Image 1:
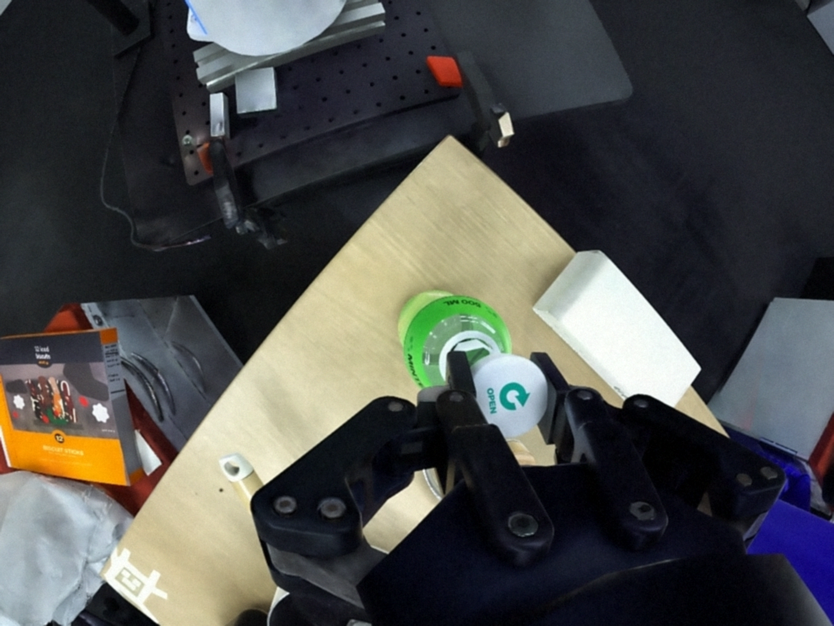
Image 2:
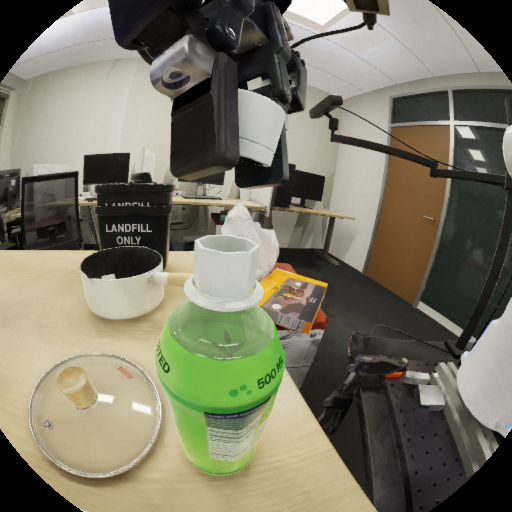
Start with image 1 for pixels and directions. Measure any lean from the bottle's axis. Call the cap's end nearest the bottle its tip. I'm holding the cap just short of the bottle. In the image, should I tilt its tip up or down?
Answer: Up
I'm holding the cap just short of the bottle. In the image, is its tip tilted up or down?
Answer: Down
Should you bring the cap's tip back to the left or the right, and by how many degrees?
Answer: The left, 4°
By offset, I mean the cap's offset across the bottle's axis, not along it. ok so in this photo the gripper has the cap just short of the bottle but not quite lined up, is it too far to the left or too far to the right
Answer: too far to the right
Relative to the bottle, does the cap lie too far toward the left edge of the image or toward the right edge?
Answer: It lies too far toward the right edge.
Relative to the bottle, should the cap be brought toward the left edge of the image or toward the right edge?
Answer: It should be brought toward the left edge.
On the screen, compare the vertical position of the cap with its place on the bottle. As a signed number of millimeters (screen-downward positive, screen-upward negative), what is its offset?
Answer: +1.8 mm
